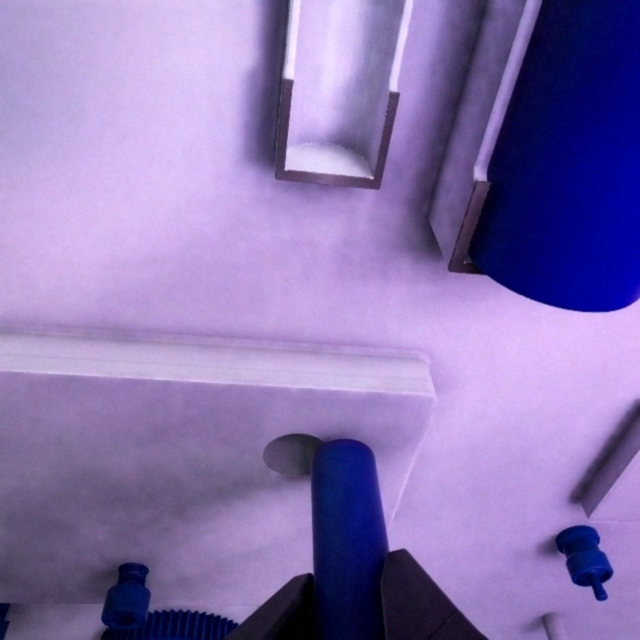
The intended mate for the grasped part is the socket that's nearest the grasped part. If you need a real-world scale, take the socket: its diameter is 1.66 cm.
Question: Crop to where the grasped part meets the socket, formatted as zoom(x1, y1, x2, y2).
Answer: zoom(200, 330, 510, 640)
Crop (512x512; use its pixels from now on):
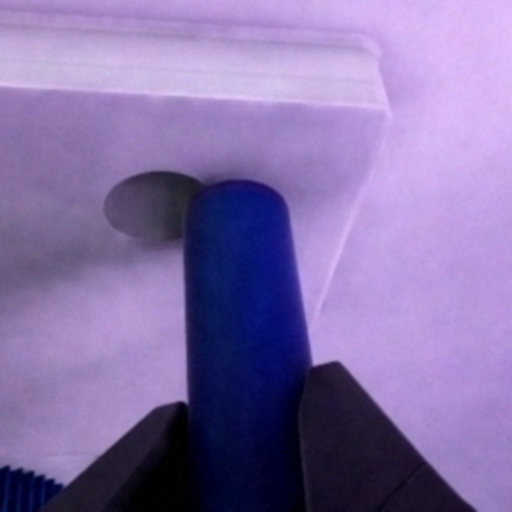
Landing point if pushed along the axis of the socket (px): (234, 199)
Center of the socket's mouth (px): (159, 208)
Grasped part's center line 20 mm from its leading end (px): (245, 329)
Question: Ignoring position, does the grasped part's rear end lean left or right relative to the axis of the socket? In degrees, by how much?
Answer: 0.7° left
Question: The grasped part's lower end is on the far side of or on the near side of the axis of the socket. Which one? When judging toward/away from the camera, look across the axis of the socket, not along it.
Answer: Near side
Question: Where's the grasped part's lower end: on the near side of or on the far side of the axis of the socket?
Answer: Near side
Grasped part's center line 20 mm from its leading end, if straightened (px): (247, 339)
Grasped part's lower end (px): (235, 215)
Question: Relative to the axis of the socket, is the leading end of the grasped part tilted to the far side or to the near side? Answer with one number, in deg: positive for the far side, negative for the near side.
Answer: 6.1
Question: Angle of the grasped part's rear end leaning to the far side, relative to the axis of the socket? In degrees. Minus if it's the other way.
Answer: -6.1
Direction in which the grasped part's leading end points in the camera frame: [-0.03, -0.54, 0.84]
